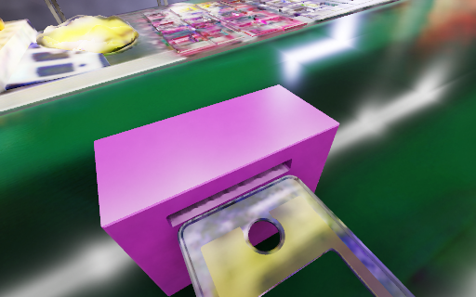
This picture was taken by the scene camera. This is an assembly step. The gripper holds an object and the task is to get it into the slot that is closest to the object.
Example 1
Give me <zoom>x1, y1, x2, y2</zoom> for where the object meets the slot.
<zoom>150, 57, 390, 297</zoom>
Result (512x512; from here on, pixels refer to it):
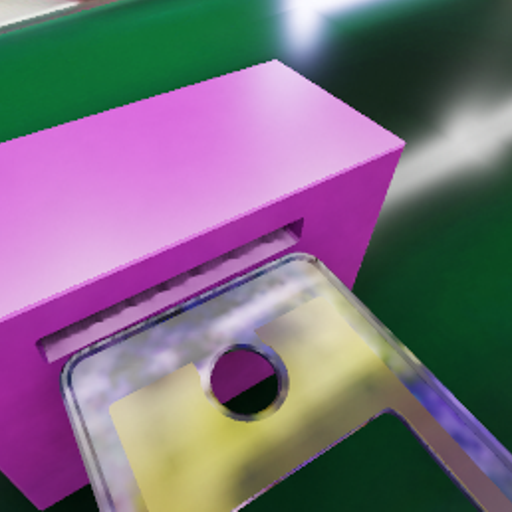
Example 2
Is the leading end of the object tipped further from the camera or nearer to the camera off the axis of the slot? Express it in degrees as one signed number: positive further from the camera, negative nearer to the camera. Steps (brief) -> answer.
If it were straight, the object would be seen about 61° from end-on
It's seen about 60° from end-on
Its rear end leans 61 - 60 = 1° nearer to the camera, so its leading end points further from the camera
=> 1
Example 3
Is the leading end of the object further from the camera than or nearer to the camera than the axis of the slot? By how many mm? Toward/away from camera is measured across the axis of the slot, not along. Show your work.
Leading end at (192, 306), slot at (185, 284)
Gap along the axis ≈ 1.8 mm
Pushed straight in, it lands at (187, 298)
Its miss has a component of 13.0 px further from the camera
Scale that way ≈ 2.85 px/mm
Offset = 13.0 / 2.85 = 4.6 mm
=> 4.6 mm further
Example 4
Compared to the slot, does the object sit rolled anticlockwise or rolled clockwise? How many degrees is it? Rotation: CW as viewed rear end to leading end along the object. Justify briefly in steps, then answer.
Across its leading end, its midline runs from (62, 367) to (298, 256)
Matched to the slot, that would run from (63, 368) to (298, 255)
So it's rolled about 1° clockwise
=> 1 degree clockwise
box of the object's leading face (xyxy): [58, 245, 300, 376]
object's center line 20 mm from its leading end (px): (254, 401)
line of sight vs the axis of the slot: 58 degrees
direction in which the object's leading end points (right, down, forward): [-0.48, -0.58, 0.66]
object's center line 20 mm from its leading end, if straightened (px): (255, 401)
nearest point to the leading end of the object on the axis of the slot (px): (190, 291)
